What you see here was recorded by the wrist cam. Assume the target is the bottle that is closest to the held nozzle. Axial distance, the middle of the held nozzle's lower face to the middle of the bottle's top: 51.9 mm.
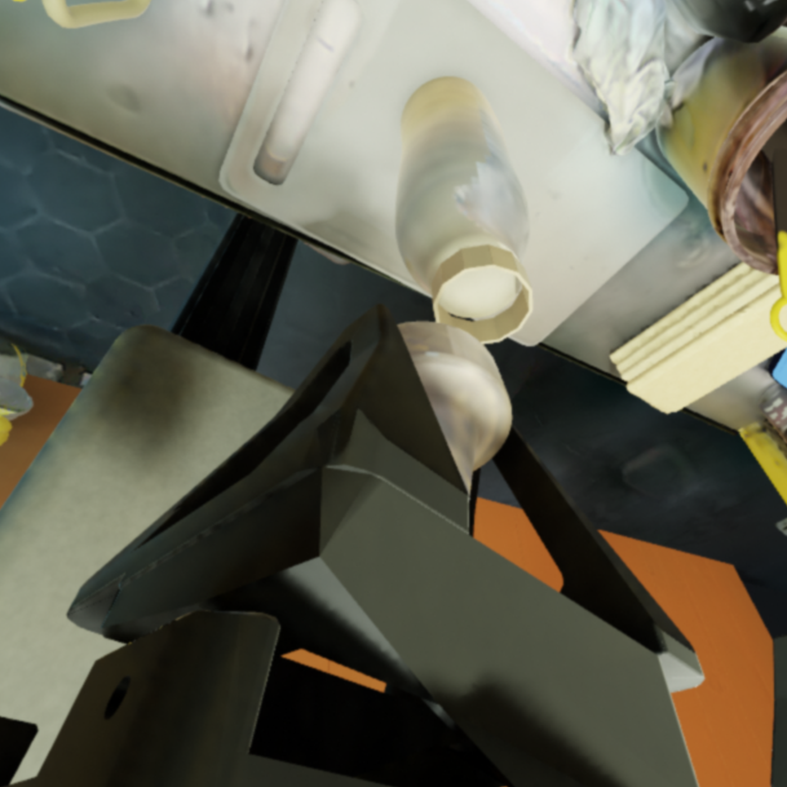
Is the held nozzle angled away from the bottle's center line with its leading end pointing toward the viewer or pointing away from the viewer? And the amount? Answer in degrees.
9.3° away
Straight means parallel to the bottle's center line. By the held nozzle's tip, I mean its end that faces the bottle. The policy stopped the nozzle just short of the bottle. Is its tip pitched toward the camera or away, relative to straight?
Its tip is pitched away from the camera.
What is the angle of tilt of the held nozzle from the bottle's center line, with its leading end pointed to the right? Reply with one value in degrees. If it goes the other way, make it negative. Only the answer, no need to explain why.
-3.1
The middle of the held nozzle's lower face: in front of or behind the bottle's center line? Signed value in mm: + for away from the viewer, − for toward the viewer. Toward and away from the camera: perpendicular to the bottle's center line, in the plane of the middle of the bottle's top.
-17.3
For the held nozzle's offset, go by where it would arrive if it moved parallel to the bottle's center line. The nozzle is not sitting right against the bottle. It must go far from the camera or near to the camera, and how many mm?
Far from the camera, by 17.3 mm.
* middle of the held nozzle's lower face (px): x=422, y=385
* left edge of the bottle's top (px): x=433, y=314
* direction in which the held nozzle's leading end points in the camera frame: [-0.09, -0.52, 0.85]
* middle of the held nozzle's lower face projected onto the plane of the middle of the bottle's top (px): x=417, y=279
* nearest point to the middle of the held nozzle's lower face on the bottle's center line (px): x=506, y=413
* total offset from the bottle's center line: 28.9 mm
